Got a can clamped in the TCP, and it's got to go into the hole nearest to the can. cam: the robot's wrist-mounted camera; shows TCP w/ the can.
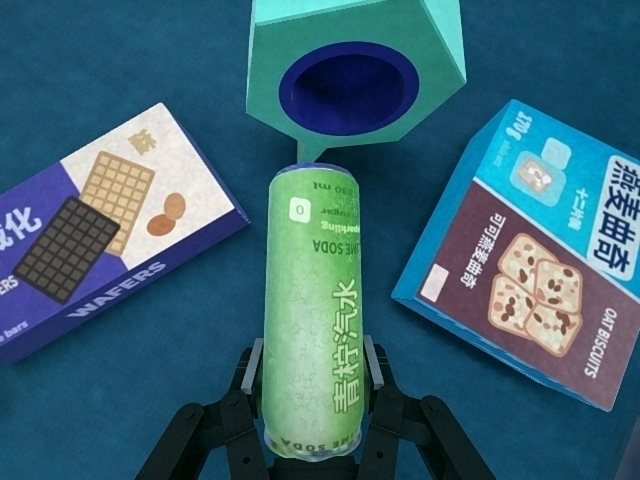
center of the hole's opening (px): (347, 100)
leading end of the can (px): (314, 179)
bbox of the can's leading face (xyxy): [274, 161, 353, 192]
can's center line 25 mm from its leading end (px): (314, 217)
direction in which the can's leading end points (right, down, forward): [0.00, -0.98, 0.17]
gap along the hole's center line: 31.2 mm
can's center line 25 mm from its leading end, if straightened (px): (314, 217)
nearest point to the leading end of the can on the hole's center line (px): (348, 154)
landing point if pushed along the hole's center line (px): (314, 134)

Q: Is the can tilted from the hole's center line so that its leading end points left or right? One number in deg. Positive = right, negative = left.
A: 0

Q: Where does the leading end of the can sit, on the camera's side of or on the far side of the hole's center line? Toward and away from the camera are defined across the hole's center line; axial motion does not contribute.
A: far side

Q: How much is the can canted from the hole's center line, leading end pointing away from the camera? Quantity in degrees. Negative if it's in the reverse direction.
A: +1

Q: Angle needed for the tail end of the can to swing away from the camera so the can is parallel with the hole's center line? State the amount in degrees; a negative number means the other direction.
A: +1

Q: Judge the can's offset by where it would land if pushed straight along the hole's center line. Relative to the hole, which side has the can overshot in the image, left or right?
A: Left

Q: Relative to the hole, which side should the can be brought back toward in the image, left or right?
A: Right
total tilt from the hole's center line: 1°
